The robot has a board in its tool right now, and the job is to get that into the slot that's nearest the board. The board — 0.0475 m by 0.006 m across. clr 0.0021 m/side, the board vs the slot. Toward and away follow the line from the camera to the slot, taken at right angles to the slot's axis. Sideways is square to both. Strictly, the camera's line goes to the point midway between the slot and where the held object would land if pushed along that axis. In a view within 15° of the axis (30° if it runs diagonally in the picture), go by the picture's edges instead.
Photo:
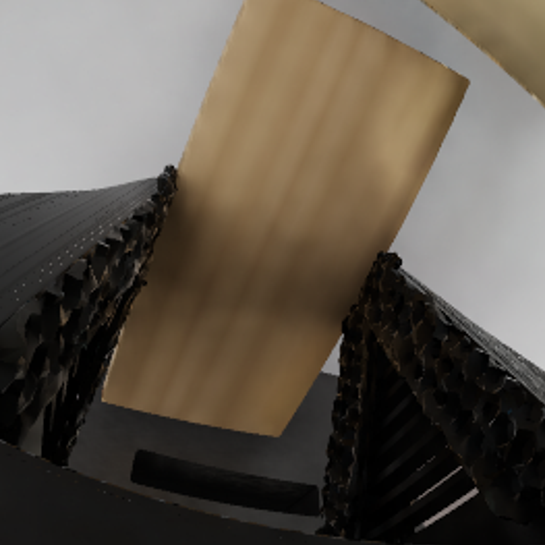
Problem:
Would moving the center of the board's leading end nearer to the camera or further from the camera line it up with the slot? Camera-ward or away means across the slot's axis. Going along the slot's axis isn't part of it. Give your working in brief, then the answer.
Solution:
Leading end at (193, 415), slot at (230, 487)
Gap along the axis ≈ 9.4 mm
Pushed straight in, it lands at (183, 431)
Its miss has a component of 17.4 px further from the camera
Scale that way ≈ 3.15 px/mm
Offset = 17.4 / 3.15 = 5.5 mm
Answer: Nearer

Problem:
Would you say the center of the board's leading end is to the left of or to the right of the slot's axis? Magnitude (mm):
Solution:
Left, 19.0 mm

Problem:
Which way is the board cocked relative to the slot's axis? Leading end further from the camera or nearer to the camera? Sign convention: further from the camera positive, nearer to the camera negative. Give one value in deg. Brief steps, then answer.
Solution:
Leading end at (193, 415)
50 mm back along its center line: (270, 251)
If it were straight, that would be at (272, 284)
The difference has a component of 31.8 px further from the camera
At about 3.07 px/mm, that's 31.8 / 3.07 = 10.4 mm
Its back end leans asin(10.4 / 50) = 12° that way, so its leading end points nearer to the camera
Answer: -12

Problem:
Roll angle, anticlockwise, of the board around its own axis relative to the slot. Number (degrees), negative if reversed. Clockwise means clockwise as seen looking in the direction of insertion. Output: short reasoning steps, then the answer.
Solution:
Across its leading end, its midline runs from (101, 393) to (277, 430)
Matched to the slot, that would run from (102, 388) to (278, 435)
So it's rolled about 5° anticlockwise
Answer: +5

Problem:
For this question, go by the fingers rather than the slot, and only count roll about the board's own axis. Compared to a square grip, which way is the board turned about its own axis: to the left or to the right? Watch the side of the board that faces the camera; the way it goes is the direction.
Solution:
Right
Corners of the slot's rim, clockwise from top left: (136, 447), (318, 485), (320, 517), (129, 481)
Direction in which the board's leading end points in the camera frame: [-0.38, 0.88, 0.28]
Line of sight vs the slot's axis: 30°
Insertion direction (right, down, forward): [-0.38, 0.78, 0.49]
